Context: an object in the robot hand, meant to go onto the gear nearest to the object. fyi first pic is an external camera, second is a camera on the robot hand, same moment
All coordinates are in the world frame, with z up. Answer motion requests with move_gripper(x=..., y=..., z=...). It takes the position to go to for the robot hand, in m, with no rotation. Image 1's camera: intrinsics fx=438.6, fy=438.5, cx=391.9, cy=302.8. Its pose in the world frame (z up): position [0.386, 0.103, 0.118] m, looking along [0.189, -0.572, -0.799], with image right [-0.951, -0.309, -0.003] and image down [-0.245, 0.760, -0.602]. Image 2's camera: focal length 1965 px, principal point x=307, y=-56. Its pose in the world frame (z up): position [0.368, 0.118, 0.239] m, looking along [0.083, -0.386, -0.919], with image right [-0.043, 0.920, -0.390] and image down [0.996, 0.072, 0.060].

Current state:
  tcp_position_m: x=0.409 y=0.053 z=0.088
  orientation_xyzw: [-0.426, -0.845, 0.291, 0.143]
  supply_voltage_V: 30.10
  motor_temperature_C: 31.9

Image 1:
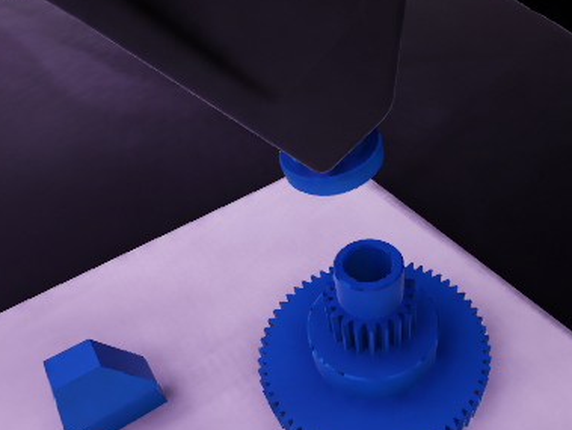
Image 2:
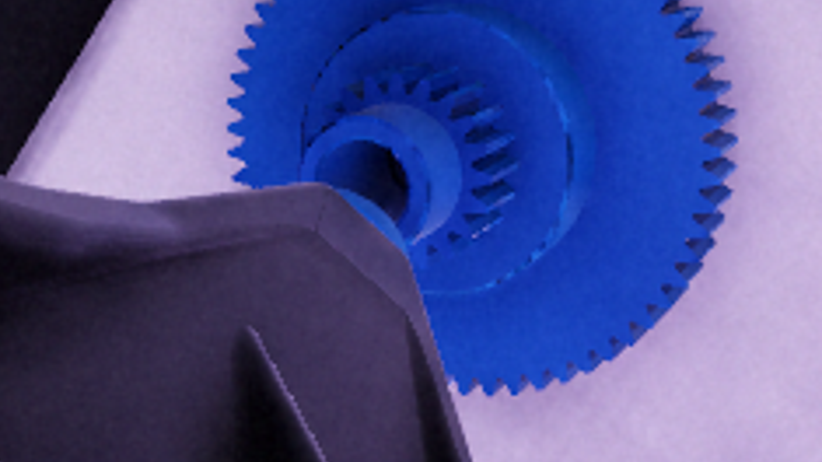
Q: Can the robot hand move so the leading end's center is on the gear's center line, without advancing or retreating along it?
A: move_gripper(x=0.409, y=0.044, z=0.088)
